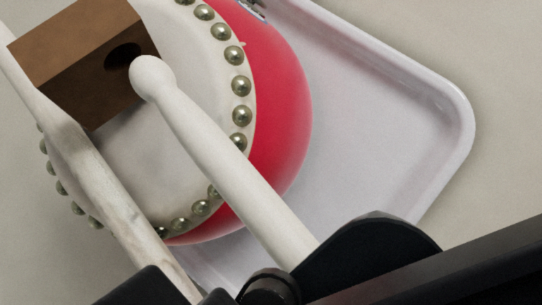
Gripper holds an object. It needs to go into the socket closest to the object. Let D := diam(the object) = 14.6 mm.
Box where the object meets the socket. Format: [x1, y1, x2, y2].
[50, 0, 250, 200]
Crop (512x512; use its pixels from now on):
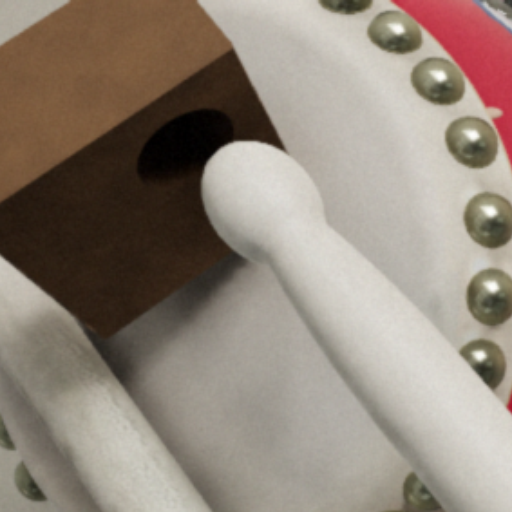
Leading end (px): (222, 155)
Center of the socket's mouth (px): (186, 150)
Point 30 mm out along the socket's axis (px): (306, 302)
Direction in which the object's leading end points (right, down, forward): [-0.64, -0.73, 0.24]
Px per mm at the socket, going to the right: 7.1
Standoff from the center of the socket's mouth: 6 mm
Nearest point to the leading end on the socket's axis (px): (211, 181)
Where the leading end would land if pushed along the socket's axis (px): (197, 123)
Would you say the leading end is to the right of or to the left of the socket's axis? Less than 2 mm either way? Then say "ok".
Right
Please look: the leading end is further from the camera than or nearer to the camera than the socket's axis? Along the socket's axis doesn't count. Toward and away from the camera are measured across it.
Nearer
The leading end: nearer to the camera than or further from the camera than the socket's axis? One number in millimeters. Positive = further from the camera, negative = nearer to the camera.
-3
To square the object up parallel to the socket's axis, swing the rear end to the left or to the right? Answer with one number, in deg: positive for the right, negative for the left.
-1
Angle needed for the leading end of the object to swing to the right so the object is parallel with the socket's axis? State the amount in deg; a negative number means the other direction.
1
